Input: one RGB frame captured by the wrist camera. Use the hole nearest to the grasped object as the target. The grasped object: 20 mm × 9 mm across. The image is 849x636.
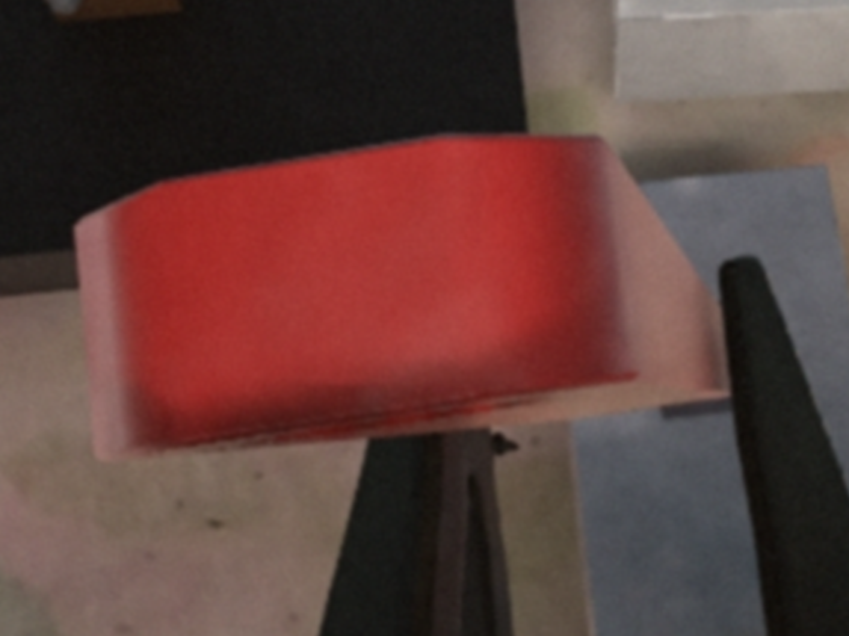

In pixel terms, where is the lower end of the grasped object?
[658, 370]

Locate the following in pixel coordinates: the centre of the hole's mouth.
[724, 381]

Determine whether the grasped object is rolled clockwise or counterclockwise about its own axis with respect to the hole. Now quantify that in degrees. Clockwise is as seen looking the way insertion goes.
1.1° counterclockwise

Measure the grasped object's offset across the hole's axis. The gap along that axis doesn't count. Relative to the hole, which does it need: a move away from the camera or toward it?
away

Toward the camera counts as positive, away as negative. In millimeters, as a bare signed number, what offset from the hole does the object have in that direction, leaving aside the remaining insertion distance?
15.2

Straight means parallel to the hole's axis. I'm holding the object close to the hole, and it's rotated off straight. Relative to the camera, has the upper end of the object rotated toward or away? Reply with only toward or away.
toward

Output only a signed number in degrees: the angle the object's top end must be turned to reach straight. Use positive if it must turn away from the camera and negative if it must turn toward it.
17.4

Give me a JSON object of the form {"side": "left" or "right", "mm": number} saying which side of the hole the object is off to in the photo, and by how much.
{"side": "left", "mm": 9.2}

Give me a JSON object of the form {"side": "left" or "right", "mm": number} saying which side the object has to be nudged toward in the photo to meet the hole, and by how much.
{"side": "right", "mm": 9.2}

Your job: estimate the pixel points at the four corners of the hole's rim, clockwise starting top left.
[653, 357], [786, 343], [796, 404], [661, 419]

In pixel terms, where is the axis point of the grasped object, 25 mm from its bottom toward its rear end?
[642, 366]

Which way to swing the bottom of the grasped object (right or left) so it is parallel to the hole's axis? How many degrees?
3.1° left

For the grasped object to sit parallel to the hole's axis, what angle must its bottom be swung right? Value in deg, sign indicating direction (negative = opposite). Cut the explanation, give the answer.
-3.1

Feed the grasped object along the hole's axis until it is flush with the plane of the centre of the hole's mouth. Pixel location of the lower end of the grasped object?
[646, 464]

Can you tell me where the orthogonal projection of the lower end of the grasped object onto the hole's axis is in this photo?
[751, 273]

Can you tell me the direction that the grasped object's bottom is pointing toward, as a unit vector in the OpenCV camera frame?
[0.09, 0.17, 0.98]
